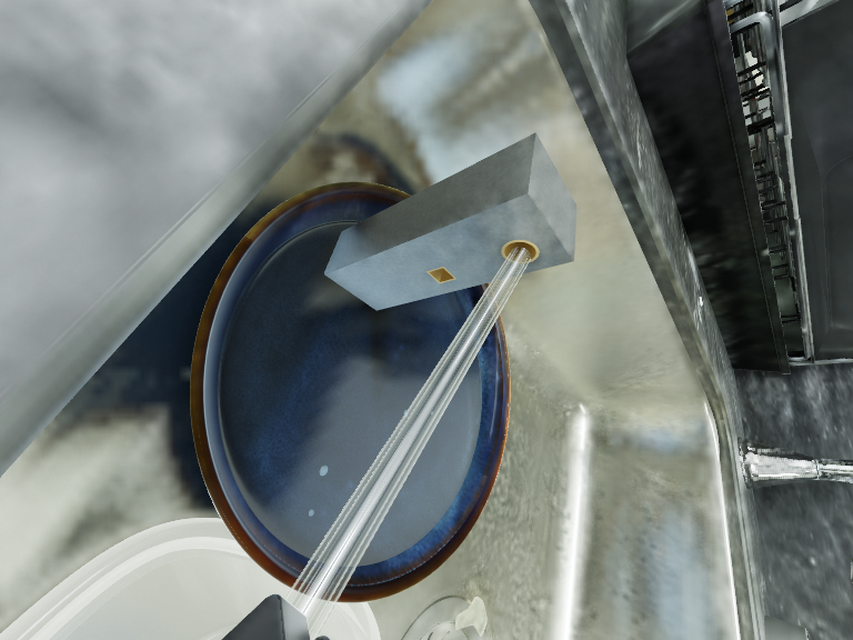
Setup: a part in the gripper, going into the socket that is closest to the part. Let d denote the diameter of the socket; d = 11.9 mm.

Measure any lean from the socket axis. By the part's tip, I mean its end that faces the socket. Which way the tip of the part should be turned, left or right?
It should be turned to the left.

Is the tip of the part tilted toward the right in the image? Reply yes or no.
yes

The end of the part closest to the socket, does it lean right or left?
It leans right.

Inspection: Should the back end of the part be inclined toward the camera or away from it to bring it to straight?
The back end should be inclined 20° away from the camera.

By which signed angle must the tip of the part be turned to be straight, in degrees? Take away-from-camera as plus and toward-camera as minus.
-20°
